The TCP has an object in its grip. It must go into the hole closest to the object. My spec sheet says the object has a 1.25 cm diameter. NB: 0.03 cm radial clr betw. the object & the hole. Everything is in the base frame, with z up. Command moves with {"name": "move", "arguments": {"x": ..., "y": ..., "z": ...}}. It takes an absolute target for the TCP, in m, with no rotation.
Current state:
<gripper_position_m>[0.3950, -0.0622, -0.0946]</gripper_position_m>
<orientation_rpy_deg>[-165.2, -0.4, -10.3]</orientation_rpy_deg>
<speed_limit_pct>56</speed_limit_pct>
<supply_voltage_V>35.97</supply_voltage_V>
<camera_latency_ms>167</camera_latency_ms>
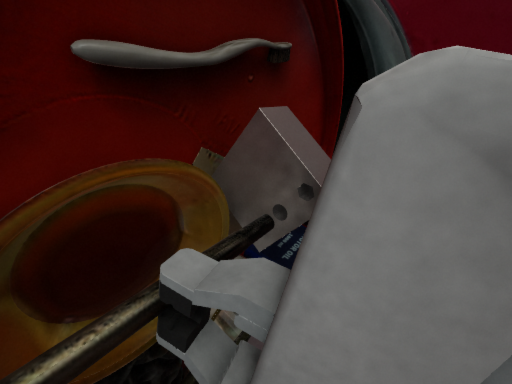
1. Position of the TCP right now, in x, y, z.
[0.3950, -0.0622, -0.0946]
